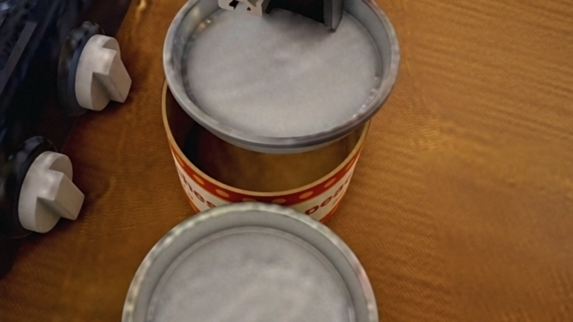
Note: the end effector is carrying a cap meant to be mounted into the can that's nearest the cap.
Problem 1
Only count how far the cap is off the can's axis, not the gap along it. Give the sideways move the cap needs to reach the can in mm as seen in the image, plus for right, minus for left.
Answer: -4.0 mm

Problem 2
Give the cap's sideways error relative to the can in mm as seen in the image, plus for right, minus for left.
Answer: +4.0 mm

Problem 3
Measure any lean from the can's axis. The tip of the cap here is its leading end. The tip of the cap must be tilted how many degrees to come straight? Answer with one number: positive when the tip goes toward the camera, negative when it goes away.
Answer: -10°

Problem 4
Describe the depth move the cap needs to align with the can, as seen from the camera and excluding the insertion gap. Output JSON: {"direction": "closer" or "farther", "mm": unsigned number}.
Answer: {"direction": "closer", "mm": 2.3}

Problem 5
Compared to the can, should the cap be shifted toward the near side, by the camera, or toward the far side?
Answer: Toward the near side, 2.3 mm.

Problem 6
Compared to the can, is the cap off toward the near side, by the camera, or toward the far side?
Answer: Toward the far side, 2.3 mm.
